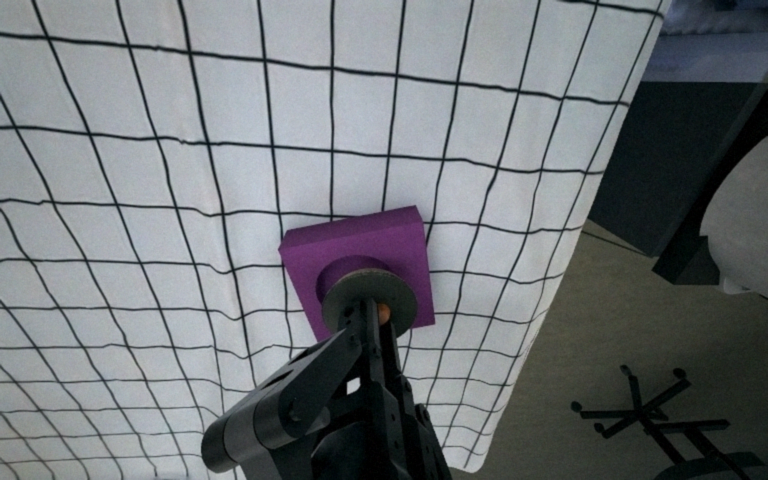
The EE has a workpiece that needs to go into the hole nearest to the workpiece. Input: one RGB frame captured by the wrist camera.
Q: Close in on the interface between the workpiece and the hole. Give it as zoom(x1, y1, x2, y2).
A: zoom(250, 170, 440, 360)
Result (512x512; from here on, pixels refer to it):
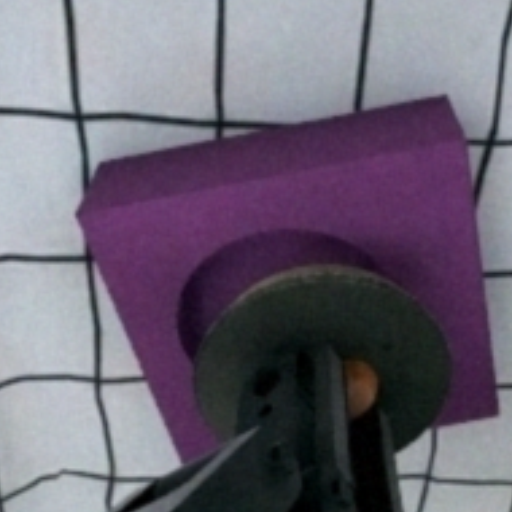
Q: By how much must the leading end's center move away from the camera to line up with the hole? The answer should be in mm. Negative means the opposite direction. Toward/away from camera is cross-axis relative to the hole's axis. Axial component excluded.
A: 8.9
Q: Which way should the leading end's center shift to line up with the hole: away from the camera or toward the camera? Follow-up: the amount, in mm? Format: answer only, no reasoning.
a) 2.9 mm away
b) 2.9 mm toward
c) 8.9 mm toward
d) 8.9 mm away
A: d
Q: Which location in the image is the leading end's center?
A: (322, 351)
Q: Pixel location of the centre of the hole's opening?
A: (289, 322)
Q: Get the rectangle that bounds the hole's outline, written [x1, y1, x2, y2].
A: [176, 229, 398, 404]
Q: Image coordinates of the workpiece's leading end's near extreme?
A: (321, 261)
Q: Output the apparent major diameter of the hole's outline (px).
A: 223
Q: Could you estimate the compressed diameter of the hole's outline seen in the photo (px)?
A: 174
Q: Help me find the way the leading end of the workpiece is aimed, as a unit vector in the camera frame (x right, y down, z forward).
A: [-0.08, -0.48, 0.87]
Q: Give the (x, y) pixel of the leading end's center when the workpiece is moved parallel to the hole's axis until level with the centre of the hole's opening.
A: (319, 295)
